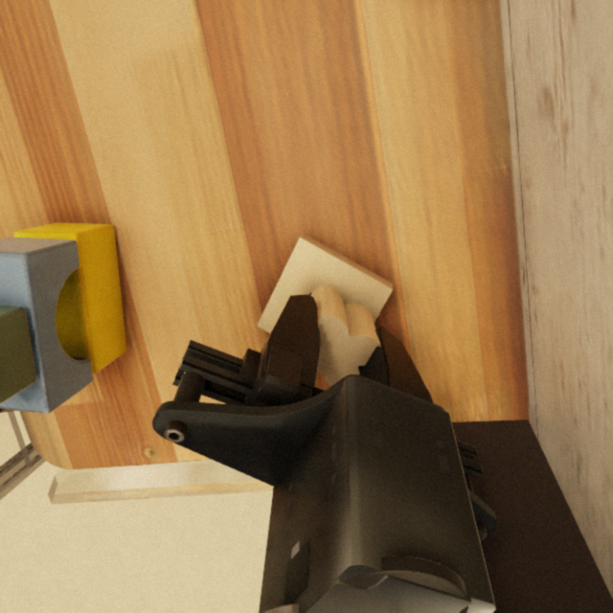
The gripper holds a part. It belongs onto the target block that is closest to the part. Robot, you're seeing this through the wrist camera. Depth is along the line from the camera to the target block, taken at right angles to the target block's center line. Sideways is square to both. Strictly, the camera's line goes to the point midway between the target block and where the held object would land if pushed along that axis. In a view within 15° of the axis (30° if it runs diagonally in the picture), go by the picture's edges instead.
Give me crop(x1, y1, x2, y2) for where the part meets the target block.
crop(190, 180, 490, 480)
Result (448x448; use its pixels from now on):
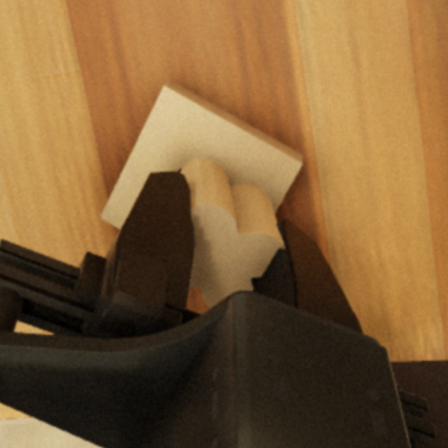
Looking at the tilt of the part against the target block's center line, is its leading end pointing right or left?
left
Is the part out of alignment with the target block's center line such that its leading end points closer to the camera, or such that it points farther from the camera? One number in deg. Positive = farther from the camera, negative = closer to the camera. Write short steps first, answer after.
Leading end at (211, 210)
20 mm back along its center line: (216, 248)
If it were straight, that would be at (200, 235)
The difference has a component of 5.1 px farther from the camera
At about 3.81 px/mm, that's 5.1 / 3.81 = 1.3 mm
Its tail end leans asin(1.3 / 20) = 4° that way, so its leading end points closer to the camera
Final answer: -4
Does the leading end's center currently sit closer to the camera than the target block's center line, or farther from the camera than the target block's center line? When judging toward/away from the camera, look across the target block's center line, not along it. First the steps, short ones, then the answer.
Leading end at (211, 210), target block at (197, 192)
Gap along the axis ≈ 5.3 mm
Pushed straight on, it lands at (213, 204)
Its miss has a component of 3.5 px farther from the camera
Scale that way ≈ 3.45 px/mm
Offset = 3.5 / 3.45 = 1.0 mm
Final answer: farther
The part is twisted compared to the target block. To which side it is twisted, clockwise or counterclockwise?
Clockwise
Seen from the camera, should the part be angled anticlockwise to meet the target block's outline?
Yes
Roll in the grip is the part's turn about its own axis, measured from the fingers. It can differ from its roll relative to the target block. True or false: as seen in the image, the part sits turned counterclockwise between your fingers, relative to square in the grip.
False
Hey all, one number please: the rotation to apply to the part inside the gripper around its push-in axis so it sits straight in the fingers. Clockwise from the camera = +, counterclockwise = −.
-7°
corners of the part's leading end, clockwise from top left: (194, 149), (278, 198), (226, 266), (144, 221)
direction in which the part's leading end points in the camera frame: [-0.03, -0.44, 0.90]
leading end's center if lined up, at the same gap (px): (194, 198)
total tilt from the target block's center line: 15 degrees
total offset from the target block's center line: 5.4 mm
